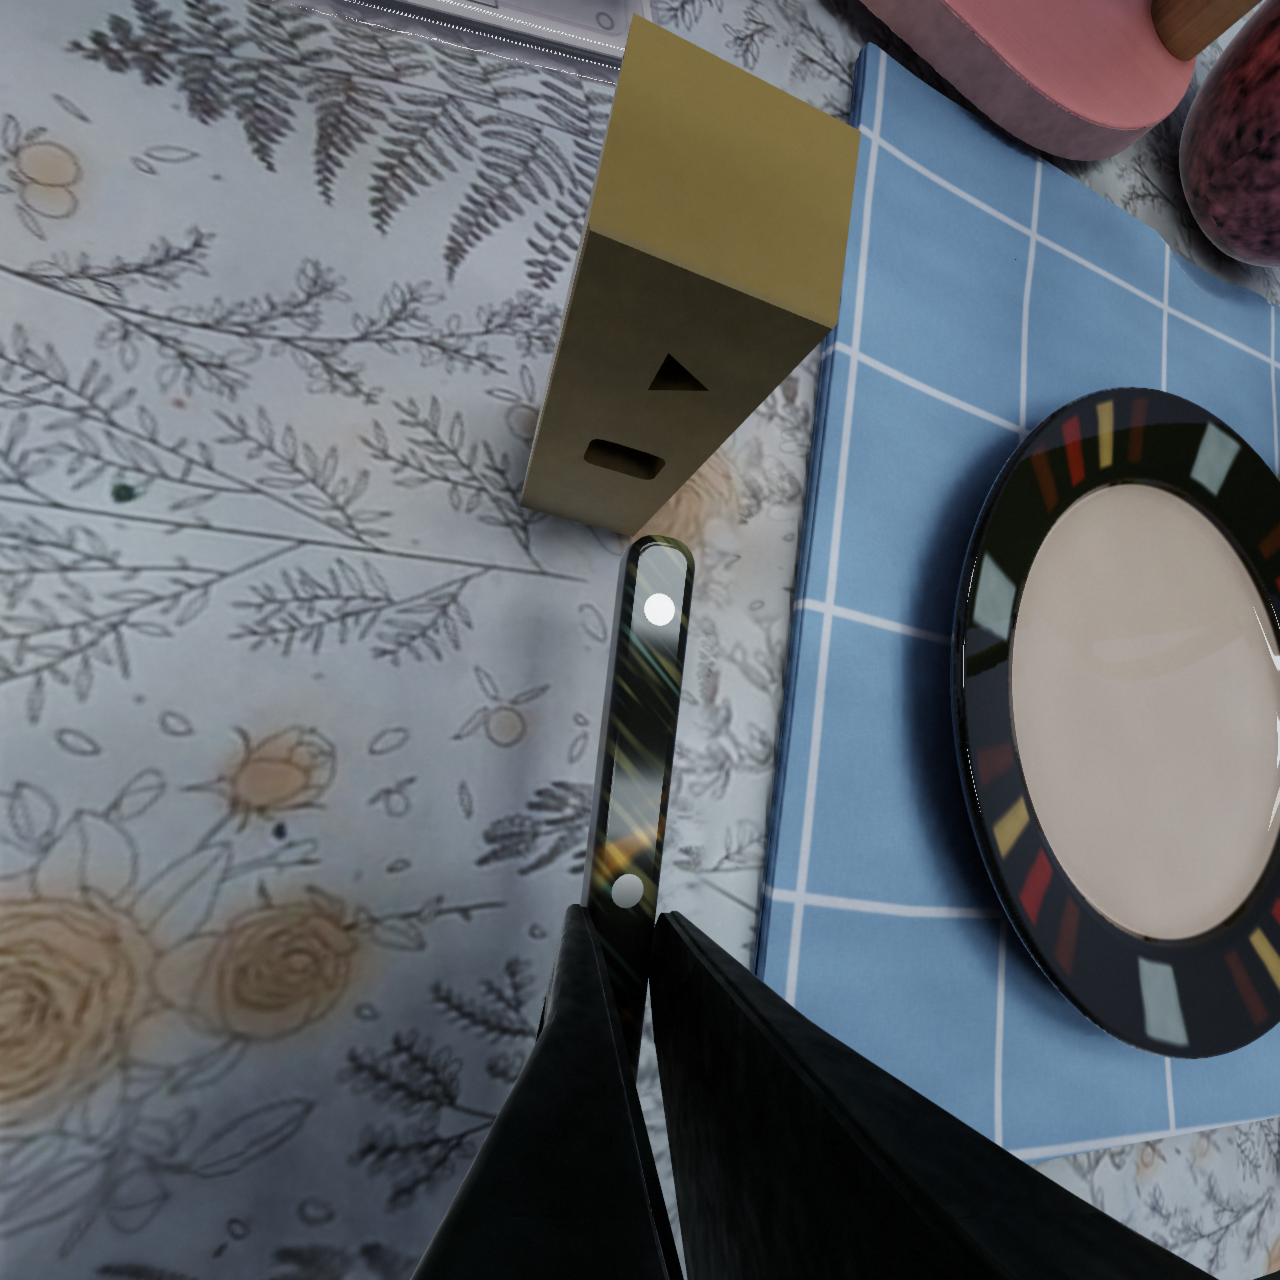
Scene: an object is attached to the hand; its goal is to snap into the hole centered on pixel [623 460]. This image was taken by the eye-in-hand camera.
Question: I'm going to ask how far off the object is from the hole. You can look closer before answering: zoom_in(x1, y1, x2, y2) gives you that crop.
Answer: zoom_in(460, 380, 970, 890)
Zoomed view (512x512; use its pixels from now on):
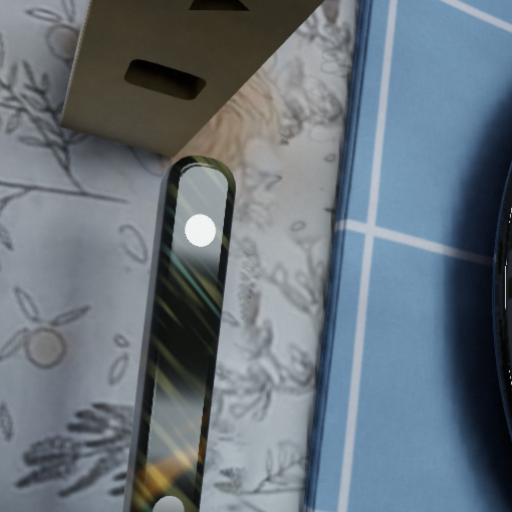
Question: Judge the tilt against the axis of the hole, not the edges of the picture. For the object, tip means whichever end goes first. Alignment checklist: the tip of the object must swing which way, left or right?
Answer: right
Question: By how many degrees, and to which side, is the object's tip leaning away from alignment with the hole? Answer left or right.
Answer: 3 degrees, left
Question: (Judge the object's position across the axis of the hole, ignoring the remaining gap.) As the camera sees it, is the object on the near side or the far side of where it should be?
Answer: the near side
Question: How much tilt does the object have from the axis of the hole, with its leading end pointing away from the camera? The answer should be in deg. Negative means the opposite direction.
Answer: -4
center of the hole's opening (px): [164, 80]
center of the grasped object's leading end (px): [200, 160]
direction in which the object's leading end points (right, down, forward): [0.11, -0.99, 0.09]
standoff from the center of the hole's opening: 16.8 mm
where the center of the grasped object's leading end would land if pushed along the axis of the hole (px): [215, 72]
